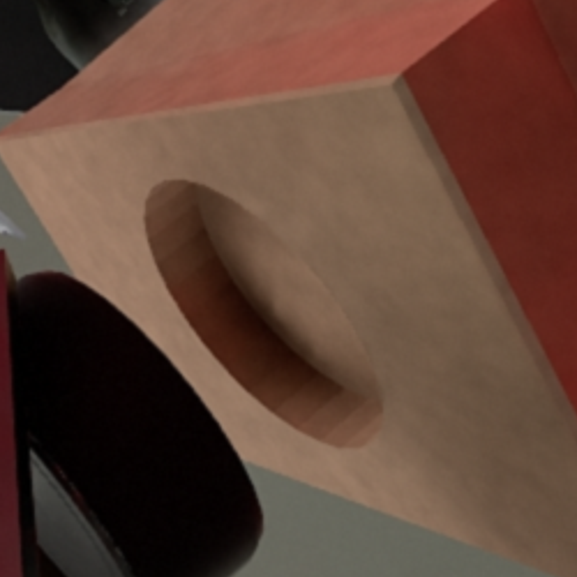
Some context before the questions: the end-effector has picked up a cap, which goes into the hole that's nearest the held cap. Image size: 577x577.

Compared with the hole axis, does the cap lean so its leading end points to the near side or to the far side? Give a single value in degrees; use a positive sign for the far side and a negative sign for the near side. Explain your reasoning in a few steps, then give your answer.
Leading end at (142, 408)
10 mm back along its center line: (64, 472)
If it were straight, that would be at (64, 472)
The difference has a component of 0.1 px to the far side
At about 2.03 px/mm, that's 0.1 / 2.03 = 0.0 mm
Its tail end leans asin(0.0 / 10) = 0° that way
Final answer: 0

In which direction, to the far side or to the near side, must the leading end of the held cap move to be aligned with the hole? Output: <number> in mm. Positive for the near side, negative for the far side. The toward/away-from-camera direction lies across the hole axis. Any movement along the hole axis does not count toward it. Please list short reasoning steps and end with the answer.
Leading end at (142, 408), hole at (254, 317)
Gap along the axis ≈ 20.6 mm
Pushed straight in, it lands at (293, 285)
Its miss has a component of 49.4 px to the near side
Scale that way ≈ 3.8 px/mm
Offset = 49.4 / 3.8 = 13.0 mm
Final answer: -13.0
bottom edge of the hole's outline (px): (364, 447)
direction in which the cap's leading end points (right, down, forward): [0.77, -0.58, 0.27]
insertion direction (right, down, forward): [0.77, -0.58, 0.27]
